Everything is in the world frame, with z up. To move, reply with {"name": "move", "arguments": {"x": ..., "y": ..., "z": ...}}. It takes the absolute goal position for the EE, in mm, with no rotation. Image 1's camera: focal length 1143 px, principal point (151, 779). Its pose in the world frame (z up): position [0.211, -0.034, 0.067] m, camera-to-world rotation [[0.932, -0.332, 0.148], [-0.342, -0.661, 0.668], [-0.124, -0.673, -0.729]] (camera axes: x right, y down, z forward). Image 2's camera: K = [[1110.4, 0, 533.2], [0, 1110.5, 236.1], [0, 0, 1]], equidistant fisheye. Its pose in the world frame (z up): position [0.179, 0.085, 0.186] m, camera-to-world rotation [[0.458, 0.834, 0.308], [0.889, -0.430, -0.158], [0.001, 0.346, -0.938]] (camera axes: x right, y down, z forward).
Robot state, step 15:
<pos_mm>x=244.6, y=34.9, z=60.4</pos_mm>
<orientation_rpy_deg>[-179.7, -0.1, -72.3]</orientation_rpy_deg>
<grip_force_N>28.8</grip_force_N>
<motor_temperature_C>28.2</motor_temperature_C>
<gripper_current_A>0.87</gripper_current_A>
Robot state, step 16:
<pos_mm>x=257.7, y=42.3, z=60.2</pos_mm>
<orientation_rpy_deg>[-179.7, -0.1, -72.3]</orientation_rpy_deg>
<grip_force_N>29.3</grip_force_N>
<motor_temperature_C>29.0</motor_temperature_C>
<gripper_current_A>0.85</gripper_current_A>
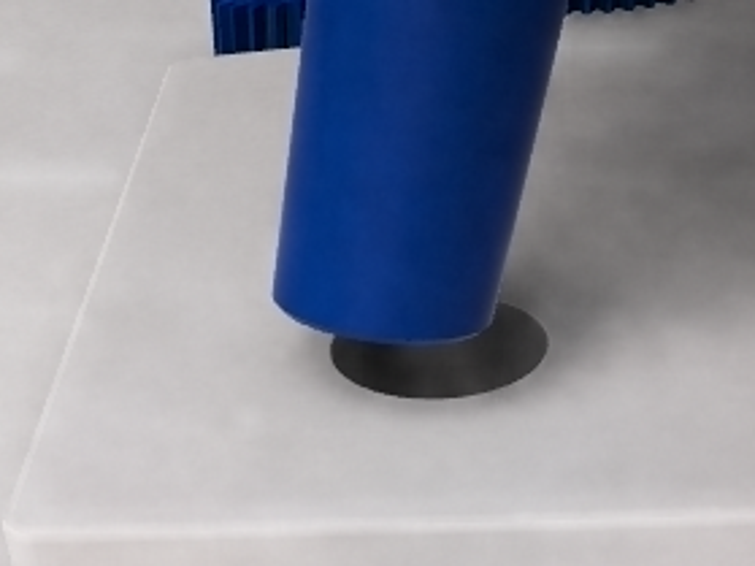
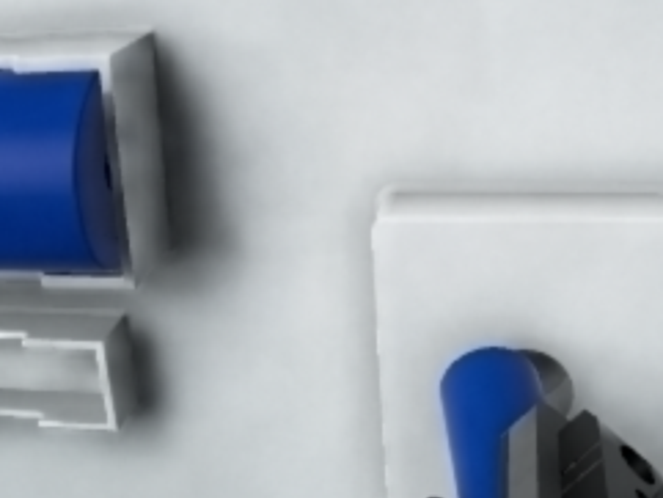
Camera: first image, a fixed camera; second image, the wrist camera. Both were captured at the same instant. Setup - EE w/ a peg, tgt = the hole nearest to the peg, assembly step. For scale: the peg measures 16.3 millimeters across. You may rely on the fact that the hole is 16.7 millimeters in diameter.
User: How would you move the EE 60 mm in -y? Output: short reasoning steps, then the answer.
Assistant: Now at x=257.7, y=42.3, z=60.2
Move by x=0.0, y=-60.0, z=0.0
x: 257.7 + 0.0 = 257.7
y: 42.3 - 60.0 = -17.7
z: 60.2 + 0.0 = 60.2
=> {"name": "move", "arguments": {"x": 257.7, "y": -17.7, "z": 60.2}}

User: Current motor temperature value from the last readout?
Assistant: 29.0 C
